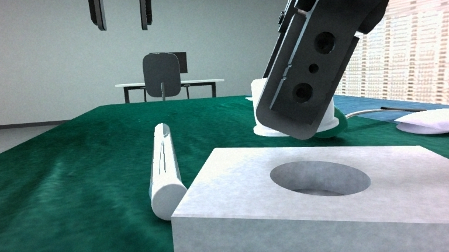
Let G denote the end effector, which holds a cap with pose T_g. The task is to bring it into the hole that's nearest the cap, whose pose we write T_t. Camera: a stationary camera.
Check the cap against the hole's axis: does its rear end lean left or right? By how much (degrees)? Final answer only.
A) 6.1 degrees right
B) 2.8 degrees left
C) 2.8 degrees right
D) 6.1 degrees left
D
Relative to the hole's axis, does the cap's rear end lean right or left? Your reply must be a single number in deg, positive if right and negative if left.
-6.1
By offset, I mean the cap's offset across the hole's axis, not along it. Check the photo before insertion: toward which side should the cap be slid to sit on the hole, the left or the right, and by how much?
The right, 8.9 mm
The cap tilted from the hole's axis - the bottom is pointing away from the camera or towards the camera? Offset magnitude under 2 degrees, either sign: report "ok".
ok
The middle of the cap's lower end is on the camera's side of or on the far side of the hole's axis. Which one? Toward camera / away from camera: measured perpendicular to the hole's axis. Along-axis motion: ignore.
far side
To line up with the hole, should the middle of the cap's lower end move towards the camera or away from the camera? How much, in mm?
towards, 13.3 mm
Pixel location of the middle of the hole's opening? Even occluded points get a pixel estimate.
(317, 175)
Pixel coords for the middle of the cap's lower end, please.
(294, 126)
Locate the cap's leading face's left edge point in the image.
(254, 130)
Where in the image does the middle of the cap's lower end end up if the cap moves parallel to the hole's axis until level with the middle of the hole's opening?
(294, 163)
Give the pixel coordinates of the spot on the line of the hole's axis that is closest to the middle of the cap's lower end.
(318, 133)
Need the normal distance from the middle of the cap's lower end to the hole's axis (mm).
16.0 mm
